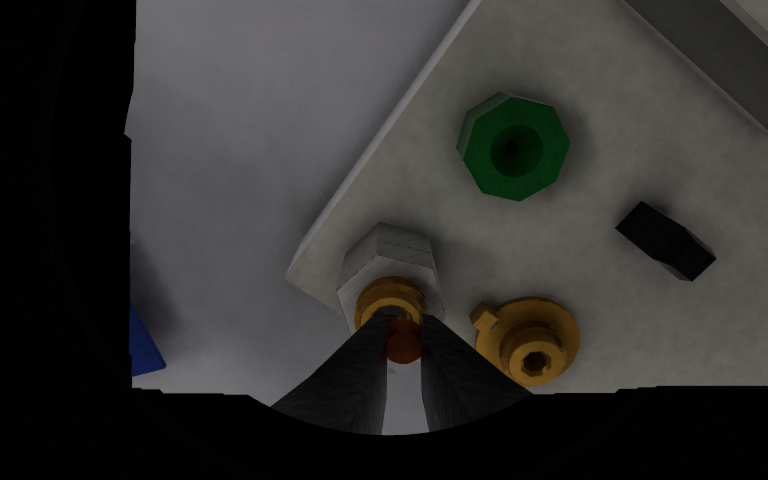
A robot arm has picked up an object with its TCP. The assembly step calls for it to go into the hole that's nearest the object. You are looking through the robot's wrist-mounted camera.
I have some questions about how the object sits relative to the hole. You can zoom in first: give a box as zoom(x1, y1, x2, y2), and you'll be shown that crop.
zoom(340, 260, 460, 380)
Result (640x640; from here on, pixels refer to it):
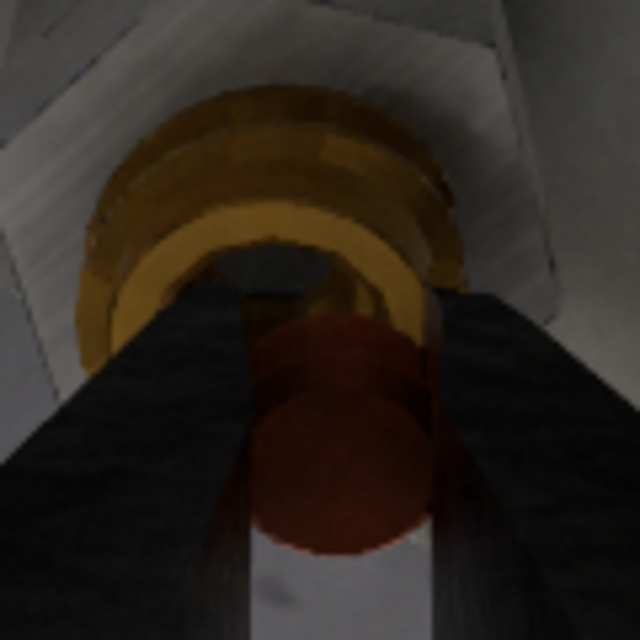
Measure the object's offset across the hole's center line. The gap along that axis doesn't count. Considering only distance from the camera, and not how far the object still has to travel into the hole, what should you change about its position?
Move it farther from the camera
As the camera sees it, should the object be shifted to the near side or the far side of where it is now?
the far side
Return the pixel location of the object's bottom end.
[335, 399]
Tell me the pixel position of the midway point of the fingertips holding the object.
[339, 411]
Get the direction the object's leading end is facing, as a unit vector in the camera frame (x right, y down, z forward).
[0.01, -0.35, 0.94]
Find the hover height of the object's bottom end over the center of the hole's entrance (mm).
14.5 mm
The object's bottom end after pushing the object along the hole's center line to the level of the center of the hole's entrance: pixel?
[330, 263]
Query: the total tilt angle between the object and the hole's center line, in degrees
1°
